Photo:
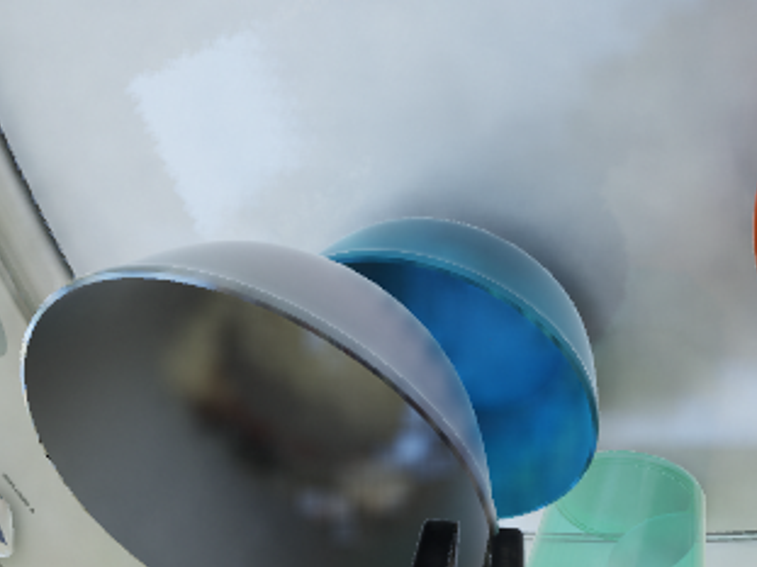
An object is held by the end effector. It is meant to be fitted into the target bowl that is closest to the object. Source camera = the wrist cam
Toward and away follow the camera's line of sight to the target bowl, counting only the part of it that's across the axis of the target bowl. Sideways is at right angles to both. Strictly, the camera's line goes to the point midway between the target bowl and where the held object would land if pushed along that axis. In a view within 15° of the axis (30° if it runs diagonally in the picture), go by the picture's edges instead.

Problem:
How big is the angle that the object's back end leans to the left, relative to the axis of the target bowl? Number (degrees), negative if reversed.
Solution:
-1

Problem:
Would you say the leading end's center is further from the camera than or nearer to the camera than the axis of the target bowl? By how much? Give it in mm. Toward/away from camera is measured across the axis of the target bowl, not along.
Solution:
12.4 mm nearer

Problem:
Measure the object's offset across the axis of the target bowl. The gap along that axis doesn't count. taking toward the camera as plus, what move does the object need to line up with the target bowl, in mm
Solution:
-12.4 mm

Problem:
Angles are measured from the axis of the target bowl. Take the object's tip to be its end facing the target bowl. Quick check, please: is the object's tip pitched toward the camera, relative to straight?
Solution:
No

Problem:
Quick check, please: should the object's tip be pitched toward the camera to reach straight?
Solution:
Yes
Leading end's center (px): [311, 369]
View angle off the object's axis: 44 deg
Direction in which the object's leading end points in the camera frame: [0.28, -0.45, 0.85]

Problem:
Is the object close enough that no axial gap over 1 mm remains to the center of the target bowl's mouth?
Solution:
No
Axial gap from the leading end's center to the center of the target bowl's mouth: 17.3 mm
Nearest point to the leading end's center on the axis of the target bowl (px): [397, 449]
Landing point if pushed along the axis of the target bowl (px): [336, 332]
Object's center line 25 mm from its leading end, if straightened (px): [269, 432]
